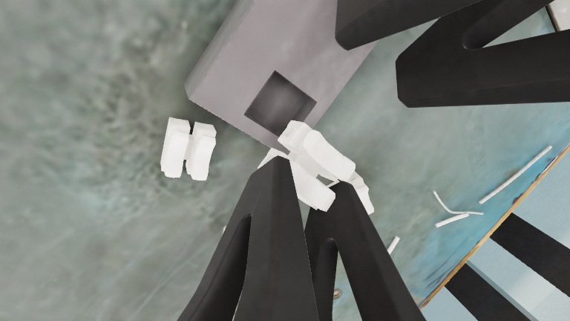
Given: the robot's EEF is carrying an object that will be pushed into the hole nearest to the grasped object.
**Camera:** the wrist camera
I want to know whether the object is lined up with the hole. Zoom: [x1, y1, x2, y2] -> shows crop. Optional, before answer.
[160, 50, 350, 240]
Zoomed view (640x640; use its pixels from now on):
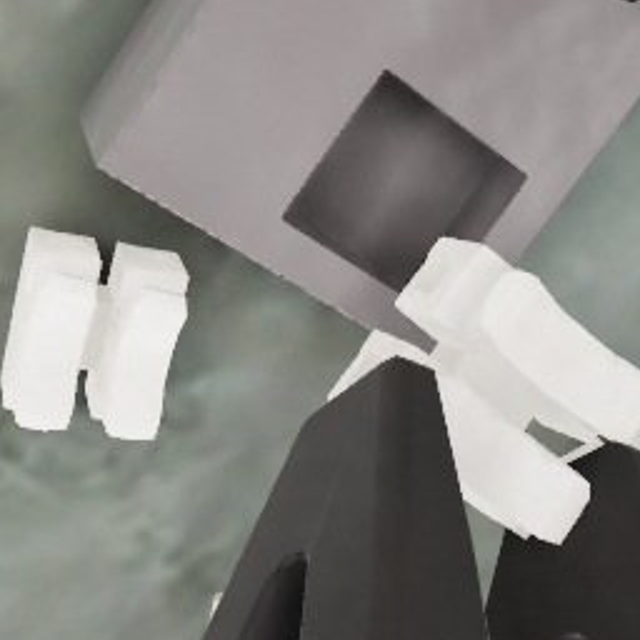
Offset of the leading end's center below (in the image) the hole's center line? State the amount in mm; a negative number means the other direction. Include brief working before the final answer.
Leading end at (461, 378), hole at (408, 197)
Gap along the axis ≈ 27.1 mm
Pushed straight in, it lands at (368, 267)
Its miss has a component of 65.3 px toward the bottom of the picture
Scale that way ≈ 8.84 px/mm
Offset = 65.3 / 8.84 = 7.4 mm
Final answer: 7.4
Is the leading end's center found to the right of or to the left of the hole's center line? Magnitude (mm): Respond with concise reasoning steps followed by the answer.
Leading end at (461, 378), hole at (408, 197)
Gap along the axis ≈ 27.1 mm
Pushed straight in, it lands at (368, 267)
Its miss has a component of 41.1 px left
Scale that way ≈ 8.98 px/mm
Offset = 41.1 / 8.98 = 4.6 mm
Final answer: 4.6 mm left
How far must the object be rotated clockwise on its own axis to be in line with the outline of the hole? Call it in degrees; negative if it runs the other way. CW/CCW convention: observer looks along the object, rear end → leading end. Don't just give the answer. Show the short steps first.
Across its leading end, its midline runs from (405, 458) to (516, 300)
Matched to the hole, that would run from (413, 463) to (509, 294)
So it's rolled about 6° clockwise
Final answer: -6
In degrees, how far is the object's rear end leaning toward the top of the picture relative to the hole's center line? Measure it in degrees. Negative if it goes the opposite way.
15
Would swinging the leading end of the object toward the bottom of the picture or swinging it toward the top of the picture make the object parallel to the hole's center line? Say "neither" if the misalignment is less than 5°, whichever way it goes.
Up
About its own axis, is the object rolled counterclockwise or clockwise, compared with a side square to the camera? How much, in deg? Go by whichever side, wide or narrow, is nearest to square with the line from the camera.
14° clockwise
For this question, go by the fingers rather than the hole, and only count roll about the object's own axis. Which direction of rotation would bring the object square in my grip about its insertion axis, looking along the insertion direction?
Counterclockwise
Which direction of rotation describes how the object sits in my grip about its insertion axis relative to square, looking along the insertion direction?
Clockwise
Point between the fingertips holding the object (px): (478, 430)
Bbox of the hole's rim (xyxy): [279, 66, 529, 313]
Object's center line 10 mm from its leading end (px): (516, 402)
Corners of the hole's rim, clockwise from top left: (385, 66), (529, 176), (429, 313), (279, 218)
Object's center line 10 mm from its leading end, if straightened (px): (507, 433)
